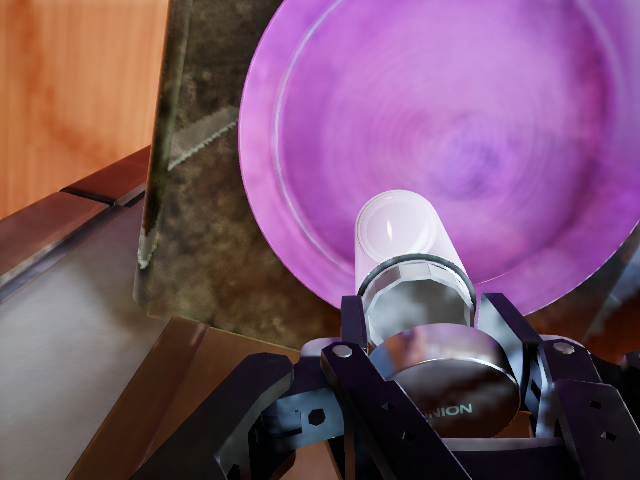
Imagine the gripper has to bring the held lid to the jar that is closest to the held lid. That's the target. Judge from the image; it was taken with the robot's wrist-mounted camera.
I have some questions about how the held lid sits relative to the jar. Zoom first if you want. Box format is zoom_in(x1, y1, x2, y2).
zoom_in(270, 200, 510, 440)
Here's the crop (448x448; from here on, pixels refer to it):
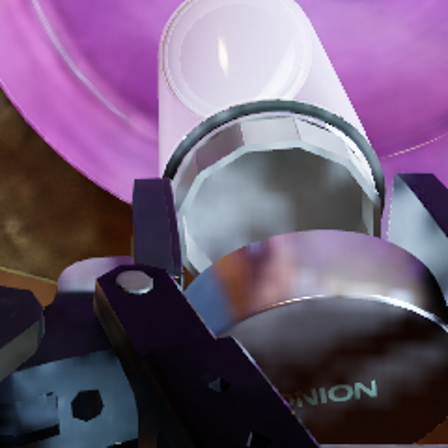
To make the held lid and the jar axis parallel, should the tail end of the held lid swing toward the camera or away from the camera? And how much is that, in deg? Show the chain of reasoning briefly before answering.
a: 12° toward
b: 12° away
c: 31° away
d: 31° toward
Leading end at (305, 325)
10 mm back along its center line: (318, 378)
If it were straight, that would be at (315, 369)
The difference has a component of 11.1 px away from the camera
At about 5.21 px/mm, that's 11.1 / 5.21 = 2.1 mm
Its tail end leans asin(2.1 / 10) = 12° that way, so its leading end points toward the camera
Answer: a
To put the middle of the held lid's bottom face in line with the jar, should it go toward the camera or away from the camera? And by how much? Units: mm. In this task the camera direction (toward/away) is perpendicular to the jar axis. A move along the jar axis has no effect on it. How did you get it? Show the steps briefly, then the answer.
Leading end at (305, 325), jar at (279, 231)
Gap along the axis ≈ 21.1 mm
Pushed straight on, it lands at (286, 250)
Its miss has a component of 20.4 px away from the camera
Scale that way ≈ 4.63 px/mm
Offset = 20.4 / 4.63 = 4.4 mm
Answer: toward, 4.4 mm
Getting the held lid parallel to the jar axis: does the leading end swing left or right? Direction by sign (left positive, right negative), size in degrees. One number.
0
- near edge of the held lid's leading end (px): (283, 233)
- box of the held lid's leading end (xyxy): [171, 229, 442, 406]
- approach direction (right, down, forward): [0.06, -0.39, 0.92]
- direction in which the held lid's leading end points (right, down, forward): [0.00, -0.57, 0.82]
